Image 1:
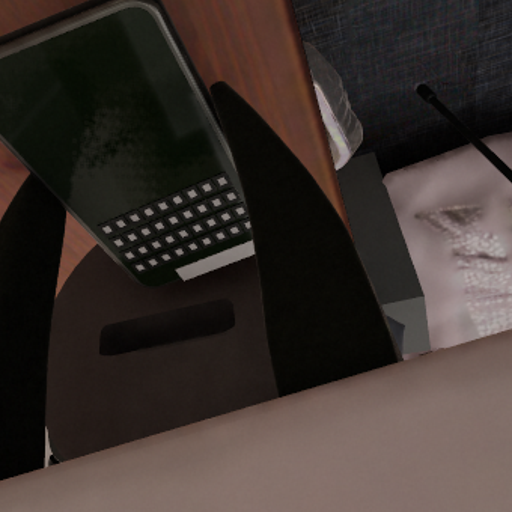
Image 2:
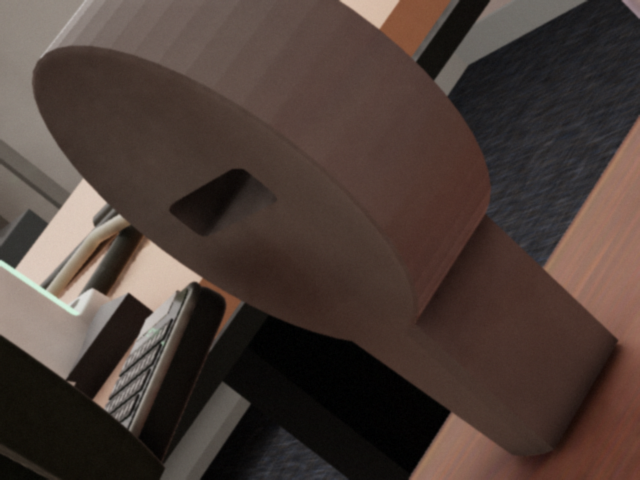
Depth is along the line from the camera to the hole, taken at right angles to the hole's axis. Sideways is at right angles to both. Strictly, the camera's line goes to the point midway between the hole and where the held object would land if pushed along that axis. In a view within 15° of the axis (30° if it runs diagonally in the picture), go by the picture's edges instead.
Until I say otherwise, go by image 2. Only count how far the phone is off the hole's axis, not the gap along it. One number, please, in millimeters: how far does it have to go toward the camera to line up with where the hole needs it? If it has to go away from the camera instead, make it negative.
+30.0 mm

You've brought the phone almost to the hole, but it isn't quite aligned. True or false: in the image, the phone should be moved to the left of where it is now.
True

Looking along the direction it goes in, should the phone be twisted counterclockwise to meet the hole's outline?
No.

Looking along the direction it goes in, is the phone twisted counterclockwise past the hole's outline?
Yes.

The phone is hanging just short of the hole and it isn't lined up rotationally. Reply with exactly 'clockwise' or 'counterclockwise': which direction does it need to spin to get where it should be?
clockwise

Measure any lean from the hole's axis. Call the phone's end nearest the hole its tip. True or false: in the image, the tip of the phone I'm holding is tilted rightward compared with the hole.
False

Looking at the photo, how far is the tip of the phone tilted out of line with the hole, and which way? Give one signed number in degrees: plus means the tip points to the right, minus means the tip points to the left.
-11°
